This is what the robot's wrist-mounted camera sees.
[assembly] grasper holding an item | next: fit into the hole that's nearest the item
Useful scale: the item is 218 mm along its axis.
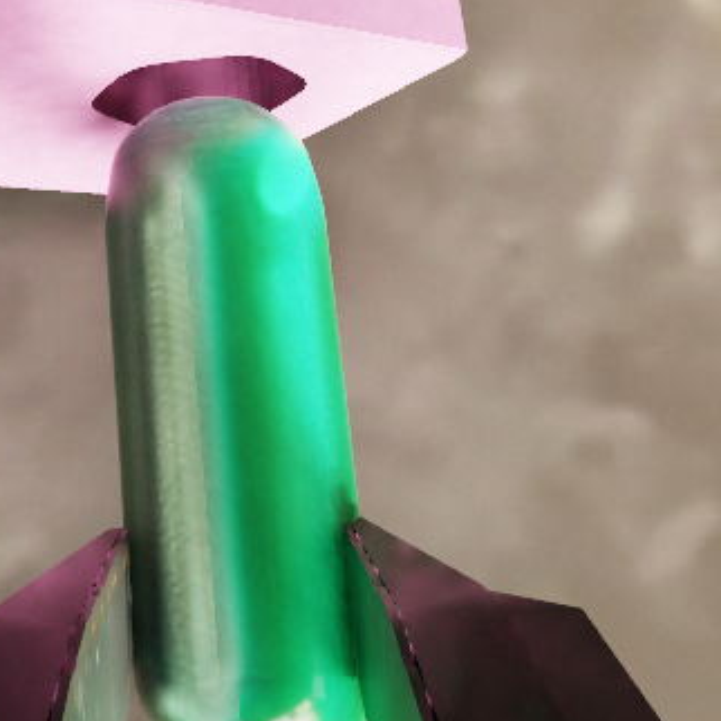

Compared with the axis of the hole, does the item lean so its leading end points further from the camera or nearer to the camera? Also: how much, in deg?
1° nearer
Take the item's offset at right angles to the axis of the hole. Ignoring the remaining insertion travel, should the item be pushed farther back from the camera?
Yes.
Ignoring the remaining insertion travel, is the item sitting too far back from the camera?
No.
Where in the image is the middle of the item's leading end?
x=202, y=103
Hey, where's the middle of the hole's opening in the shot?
x=198, y=95
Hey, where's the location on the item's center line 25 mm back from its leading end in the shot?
x=224, y=352
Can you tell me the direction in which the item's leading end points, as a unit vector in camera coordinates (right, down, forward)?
[-0.08, -0.96, 0.27]
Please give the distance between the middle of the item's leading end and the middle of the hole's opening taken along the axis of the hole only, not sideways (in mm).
1.7
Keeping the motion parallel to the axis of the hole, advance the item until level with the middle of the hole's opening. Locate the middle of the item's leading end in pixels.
x=200, y=88
